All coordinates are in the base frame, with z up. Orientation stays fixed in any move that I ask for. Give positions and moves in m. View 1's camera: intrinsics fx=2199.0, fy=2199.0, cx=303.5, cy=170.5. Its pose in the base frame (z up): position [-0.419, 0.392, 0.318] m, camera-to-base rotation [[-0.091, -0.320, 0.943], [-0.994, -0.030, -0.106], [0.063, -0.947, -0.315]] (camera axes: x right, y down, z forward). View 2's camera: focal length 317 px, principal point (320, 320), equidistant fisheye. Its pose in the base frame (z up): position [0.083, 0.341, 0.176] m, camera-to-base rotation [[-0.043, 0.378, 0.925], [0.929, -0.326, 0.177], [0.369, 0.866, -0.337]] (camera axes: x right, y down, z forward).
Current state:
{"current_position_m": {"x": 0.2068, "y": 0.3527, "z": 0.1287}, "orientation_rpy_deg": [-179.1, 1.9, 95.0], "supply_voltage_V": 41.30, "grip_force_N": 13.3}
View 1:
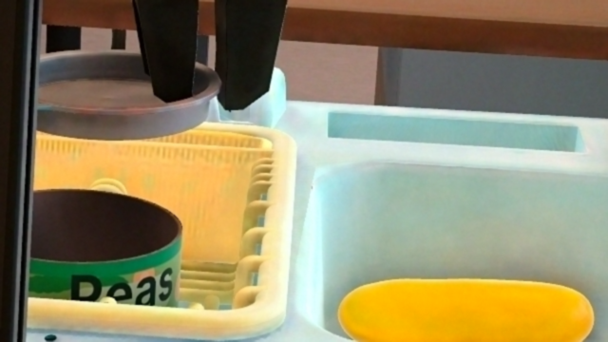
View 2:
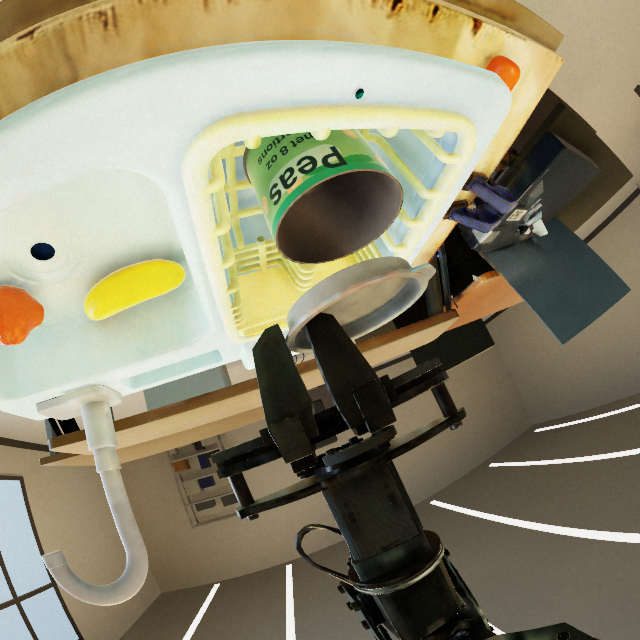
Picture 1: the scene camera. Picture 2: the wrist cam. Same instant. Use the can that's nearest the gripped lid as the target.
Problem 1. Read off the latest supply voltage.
41.30 V
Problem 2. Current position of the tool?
{"x": 0.2068, "y": 0.3527, "z": 0.1287}
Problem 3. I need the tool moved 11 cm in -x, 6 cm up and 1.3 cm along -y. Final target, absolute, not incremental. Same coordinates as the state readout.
{"x": 0.0968, "y": 0.3397, "z": 0.1887}
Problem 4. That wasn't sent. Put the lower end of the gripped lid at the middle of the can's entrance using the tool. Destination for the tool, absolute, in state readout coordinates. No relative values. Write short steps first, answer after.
Now at {"x": 0.2068, "y": 0.3527, "z": 0.1287}
Move by {"x": -0.0101, "y": 0.0092, "z": -0.0322}
x: 0.2068 - 0.0101 = 0.1967
y: 0.3527 + 0.0092 = 0.3619
z: 0.1287 - 0.0322 = 0.0965
Answer: {"x": 0.1967, "y": 0.3619, "z": 0.0965}
